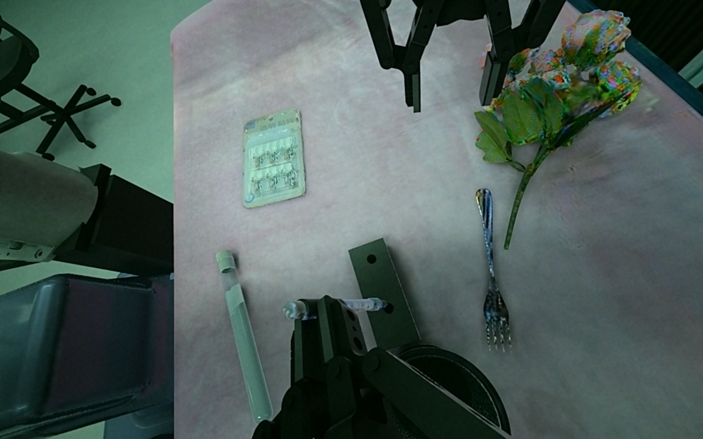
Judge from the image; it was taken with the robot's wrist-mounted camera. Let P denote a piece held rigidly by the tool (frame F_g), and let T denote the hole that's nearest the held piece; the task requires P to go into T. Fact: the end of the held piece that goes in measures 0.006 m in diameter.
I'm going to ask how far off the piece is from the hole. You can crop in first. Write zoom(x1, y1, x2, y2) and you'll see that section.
zoom(340, 250, 440, 350)
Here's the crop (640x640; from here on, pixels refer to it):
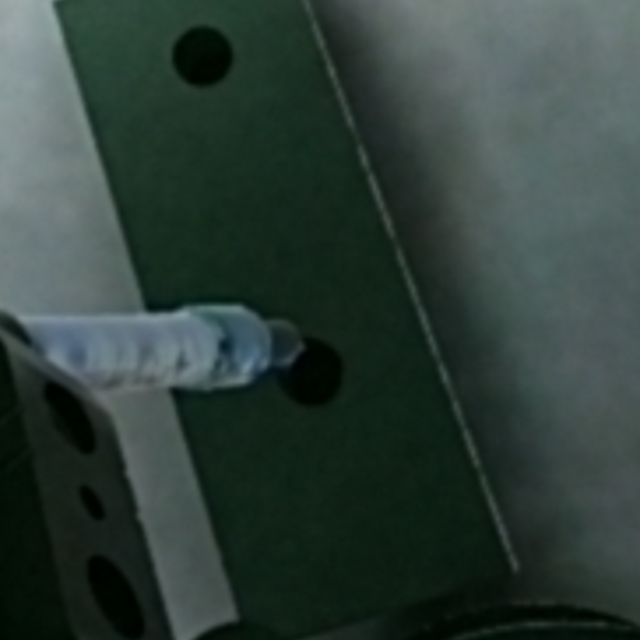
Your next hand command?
Tilt the piece's back end 13 degrees right and 5 degrees up in the image, pivoting on its leading end. Move the piece 2.4 mm down in the image. Then guide it straight in.
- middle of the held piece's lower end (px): [284, 341]
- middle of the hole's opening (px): [309, 371]
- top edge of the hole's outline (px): [307, 336]
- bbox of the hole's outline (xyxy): [275, 336, 342, 406]
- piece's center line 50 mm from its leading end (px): [149, 351]
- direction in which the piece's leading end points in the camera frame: [0.44, 0.25, 0.86]
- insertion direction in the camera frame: [0.23, 0.36, 0.90]
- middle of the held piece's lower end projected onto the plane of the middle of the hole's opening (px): [306, 355]
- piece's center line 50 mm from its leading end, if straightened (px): [235, 310]
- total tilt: 14 degrees
